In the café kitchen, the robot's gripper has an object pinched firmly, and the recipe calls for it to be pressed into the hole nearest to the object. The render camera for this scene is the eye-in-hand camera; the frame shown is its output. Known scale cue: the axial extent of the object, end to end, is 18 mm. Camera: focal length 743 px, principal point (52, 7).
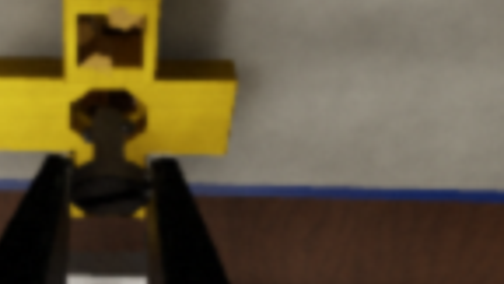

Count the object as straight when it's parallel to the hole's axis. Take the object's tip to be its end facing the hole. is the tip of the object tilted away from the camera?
no
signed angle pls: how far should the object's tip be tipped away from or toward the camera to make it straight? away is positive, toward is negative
+12°
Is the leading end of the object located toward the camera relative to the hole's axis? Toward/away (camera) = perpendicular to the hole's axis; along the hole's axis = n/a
yes
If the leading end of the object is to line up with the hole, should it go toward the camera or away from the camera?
away
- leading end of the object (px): (107, 112)
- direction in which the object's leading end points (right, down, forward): [0.03, -0.74, 0.67]
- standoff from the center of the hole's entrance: 0.5 mm
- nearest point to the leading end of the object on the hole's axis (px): (108, 119)
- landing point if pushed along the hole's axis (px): (107, 110)
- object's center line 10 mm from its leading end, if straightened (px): (108, 150)
